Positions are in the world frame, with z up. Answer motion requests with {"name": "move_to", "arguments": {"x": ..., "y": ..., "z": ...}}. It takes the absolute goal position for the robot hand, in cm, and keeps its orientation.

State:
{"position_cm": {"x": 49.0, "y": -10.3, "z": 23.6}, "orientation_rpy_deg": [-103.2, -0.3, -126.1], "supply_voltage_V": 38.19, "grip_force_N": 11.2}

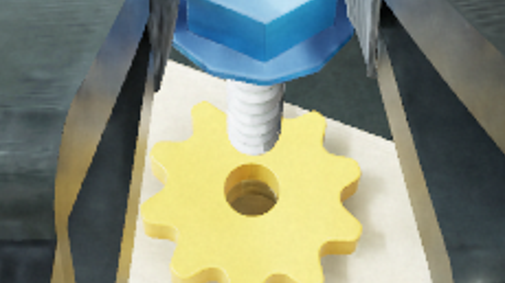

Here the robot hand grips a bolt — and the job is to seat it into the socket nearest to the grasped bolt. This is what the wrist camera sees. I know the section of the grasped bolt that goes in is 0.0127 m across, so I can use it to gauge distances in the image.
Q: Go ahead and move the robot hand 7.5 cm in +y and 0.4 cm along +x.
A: {"name": "move_to", "arguments": {"x": 49.4, "y": -2.8, "z": 23.6}}
